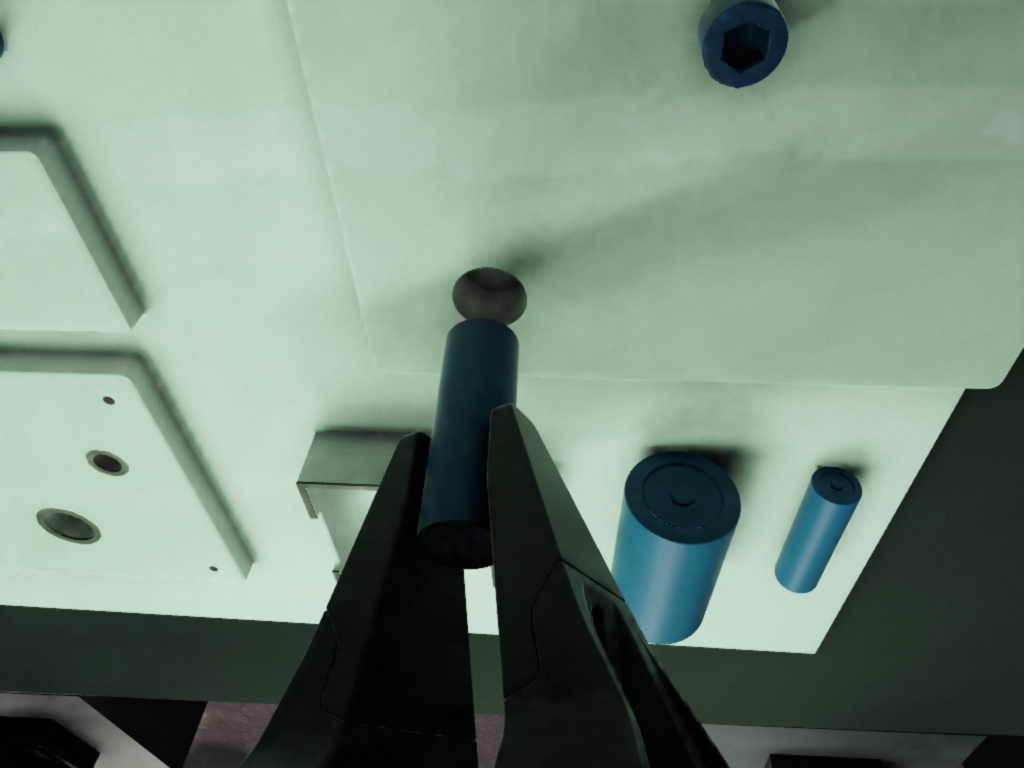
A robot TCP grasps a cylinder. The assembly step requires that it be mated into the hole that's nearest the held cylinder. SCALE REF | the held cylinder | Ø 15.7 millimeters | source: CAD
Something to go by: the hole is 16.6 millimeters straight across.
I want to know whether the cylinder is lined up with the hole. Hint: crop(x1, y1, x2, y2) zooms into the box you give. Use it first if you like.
crop(300, 220, 720, 640)
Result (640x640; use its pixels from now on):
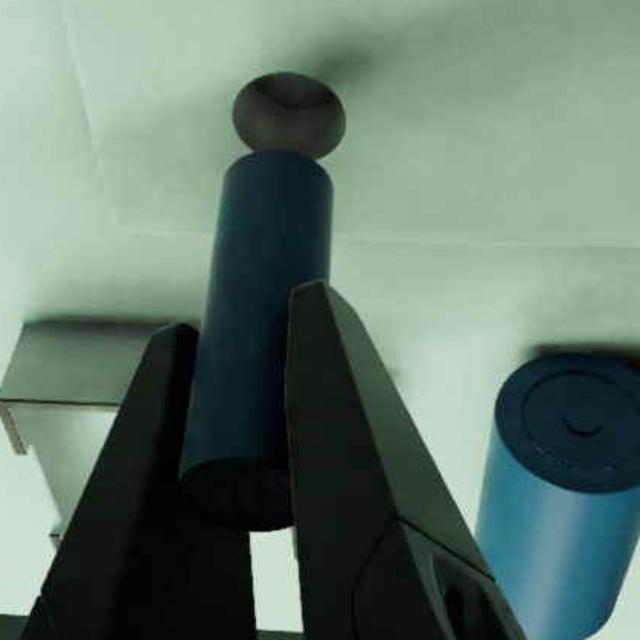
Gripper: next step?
Tilt the cylinder's rear end 3° left and 2° towards the camera, pivoting on its leading end. Move the cylinder 0.18 cm towards the camera. Then slide it straight in.
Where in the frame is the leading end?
(278, 188)
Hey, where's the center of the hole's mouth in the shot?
(289, 119)
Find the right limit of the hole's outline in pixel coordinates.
(345, 129)
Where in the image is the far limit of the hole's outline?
(281, 163)
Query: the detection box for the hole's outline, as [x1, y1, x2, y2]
[232, 72, 345, 162]
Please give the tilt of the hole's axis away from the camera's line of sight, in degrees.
38
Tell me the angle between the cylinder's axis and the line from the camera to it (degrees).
44
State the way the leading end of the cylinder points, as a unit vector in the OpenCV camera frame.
[0.04, -0.73, 0.68]
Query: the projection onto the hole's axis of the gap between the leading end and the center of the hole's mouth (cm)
1.34
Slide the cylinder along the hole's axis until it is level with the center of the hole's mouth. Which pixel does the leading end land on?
(288, 129)
